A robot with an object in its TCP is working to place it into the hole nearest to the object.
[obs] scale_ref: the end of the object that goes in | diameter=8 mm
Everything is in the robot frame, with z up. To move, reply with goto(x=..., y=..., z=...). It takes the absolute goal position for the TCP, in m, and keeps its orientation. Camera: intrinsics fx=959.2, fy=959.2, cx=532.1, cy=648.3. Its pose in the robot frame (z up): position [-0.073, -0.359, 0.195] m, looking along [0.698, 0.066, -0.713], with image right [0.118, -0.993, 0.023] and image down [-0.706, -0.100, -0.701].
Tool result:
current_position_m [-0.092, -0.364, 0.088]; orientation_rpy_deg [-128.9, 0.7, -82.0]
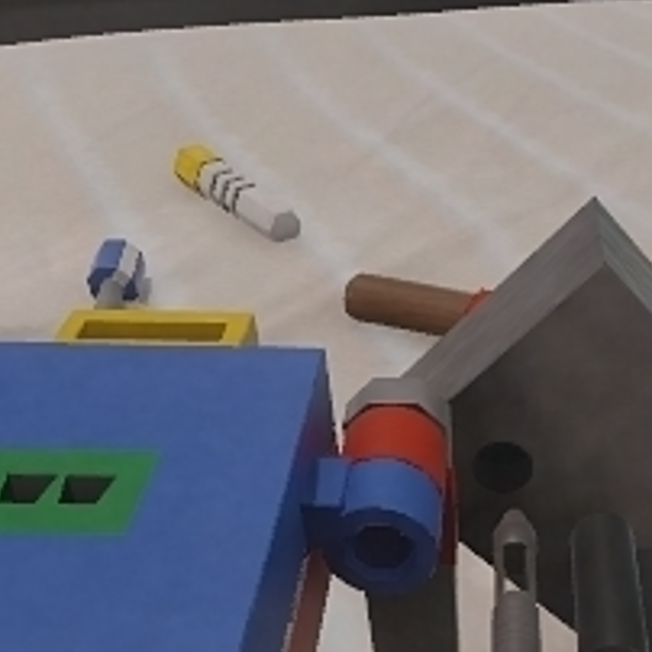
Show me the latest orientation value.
[-128.9, 0.7, -82.0]

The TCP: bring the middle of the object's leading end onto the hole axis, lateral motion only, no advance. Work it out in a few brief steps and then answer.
Now at [-0.092, -0.364, 0.088]
Move by [0.000, 0.002, -0.001]
x: -0.092 + 0.000 = -0.092
y: -0.364 + 0.002 = -0.362
z: 0.088 - 0.001 = 0.087
Final answer: goto(x=-0.092, y=-0.362, z=0.087)

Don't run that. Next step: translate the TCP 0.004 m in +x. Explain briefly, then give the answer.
Now at [-0.092, -0.364, 0.088]
Move by [0.004, 0.000, 0.000]
x: -0.092 + 0.004 = -0.088
y: -0.364 + 0.000 = -0.364
z: 0.088 + 0.000 = 0.088
Final answer: goto(x=-0.088, y=-0.364, z=0.088)
